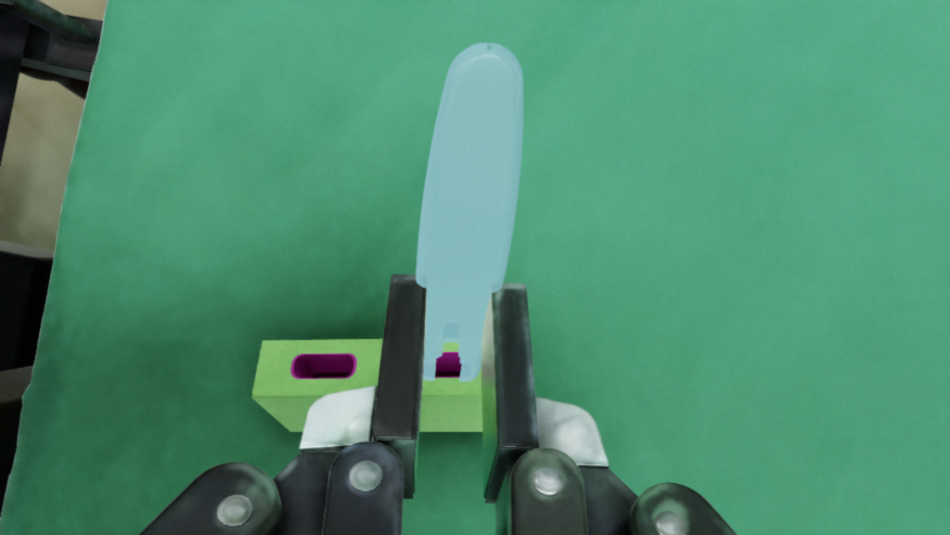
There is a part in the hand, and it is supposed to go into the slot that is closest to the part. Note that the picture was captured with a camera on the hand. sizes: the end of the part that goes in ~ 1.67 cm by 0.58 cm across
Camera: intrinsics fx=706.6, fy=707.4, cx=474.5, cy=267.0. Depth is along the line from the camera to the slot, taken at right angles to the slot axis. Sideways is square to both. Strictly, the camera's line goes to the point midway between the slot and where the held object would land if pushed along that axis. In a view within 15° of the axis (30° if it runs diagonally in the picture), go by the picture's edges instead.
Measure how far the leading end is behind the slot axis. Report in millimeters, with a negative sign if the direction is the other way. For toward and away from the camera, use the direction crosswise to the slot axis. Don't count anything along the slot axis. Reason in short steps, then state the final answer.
Leading end at [447, 370], slot at [446, 364]
Gap along the axis ≈ 19.5 mm
Pushed straight in, it lands at [456, 395]
Its miss has a component of 32.3 px toward the viewer
Scale that way ≈ 3.25 px/mm
Offset = 32.3 / 3.25 = 9.9 mm
Final answer: -9.9
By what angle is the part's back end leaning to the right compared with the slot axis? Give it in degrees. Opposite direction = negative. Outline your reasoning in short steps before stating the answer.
Leading end at [447, 370]
50 mm back along its center line: [458, 285]
If it were straight, that would be at [413, 279]
The difference has a component of 40.3 px to the right
At about 5.03 px/mm, that's 40.3 / 5.03 = 8.0 mm
Its back end leans asin(8.0 / 50) = 9° that way, so its leading end points to the left
Final answer: 9
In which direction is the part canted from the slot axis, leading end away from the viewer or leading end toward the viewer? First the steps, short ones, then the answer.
Leading end at [447, 370]
50 mm back along its center line: [458, 285]
If it were straight, that would be at [413, 279]
The difference has a component of 19.8 px toward the viewer
At about 4.37 px/mm, that's 19.8 / 4.37 = 4.5 mm
Its back end leans asin(4.5 / 50) = 5° that way, so its leading end points away from the viewer
Final answer: Away
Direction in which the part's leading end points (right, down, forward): [-0.08, 0.47, 0.88]
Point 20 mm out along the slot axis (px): [436, 337]
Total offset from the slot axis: 9.9 mm
